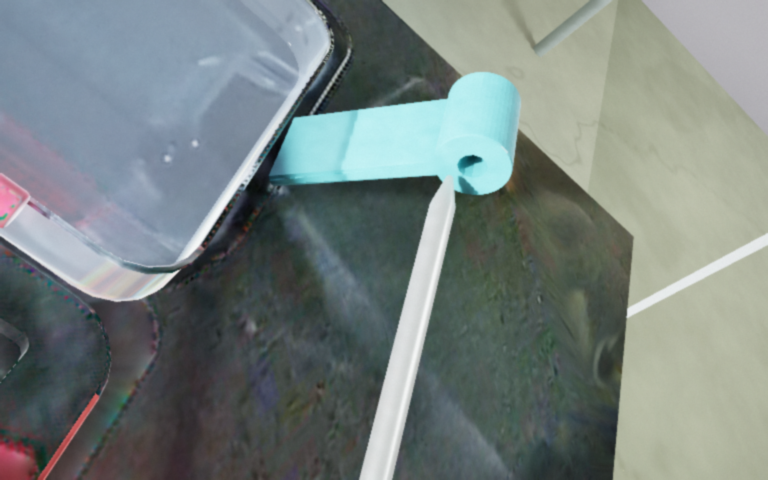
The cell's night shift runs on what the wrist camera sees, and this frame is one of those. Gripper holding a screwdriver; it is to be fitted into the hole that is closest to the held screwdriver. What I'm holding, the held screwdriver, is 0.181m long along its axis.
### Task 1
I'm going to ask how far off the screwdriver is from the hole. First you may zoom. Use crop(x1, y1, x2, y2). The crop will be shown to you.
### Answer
crop(360, 100, 540, 280)
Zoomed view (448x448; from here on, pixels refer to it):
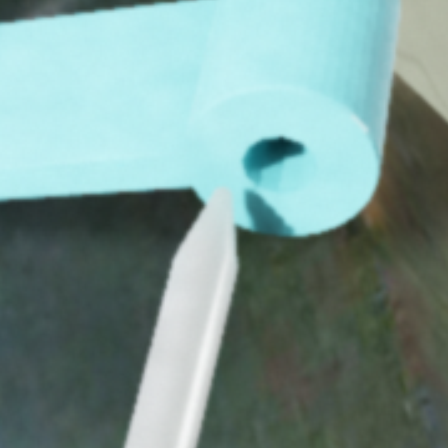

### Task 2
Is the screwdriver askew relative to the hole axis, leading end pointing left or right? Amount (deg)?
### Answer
2° right

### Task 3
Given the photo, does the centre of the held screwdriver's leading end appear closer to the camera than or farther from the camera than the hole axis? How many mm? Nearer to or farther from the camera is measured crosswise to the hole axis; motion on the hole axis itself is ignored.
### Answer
1.5 mm farther

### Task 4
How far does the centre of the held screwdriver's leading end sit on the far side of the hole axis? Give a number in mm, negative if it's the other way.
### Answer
1.5

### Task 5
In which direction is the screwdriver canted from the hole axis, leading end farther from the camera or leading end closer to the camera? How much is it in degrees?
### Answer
9° closer

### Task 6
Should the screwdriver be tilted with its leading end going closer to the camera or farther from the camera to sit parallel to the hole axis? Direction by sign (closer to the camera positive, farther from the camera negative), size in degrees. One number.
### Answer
-9

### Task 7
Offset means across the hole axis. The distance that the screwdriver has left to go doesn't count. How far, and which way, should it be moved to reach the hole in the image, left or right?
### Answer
4.4 mm right

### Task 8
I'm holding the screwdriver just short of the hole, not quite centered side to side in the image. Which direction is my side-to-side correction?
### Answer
Rightward.

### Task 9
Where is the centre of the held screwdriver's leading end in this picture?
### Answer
(223, 192)

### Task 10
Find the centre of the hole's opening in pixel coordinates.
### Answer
(280, 165)

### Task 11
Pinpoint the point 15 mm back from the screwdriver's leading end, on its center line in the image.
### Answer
(188, 329)

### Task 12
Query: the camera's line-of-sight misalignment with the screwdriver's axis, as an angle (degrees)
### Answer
52

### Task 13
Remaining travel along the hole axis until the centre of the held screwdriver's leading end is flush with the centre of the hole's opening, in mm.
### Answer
3.2 mm

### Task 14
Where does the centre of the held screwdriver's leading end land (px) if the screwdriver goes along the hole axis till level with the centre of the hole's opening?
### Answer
(228, 168)

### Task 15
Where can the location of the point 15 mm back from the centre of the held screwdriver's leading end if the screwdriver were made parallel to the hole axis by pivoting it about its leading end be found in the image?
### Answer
(198, 314)
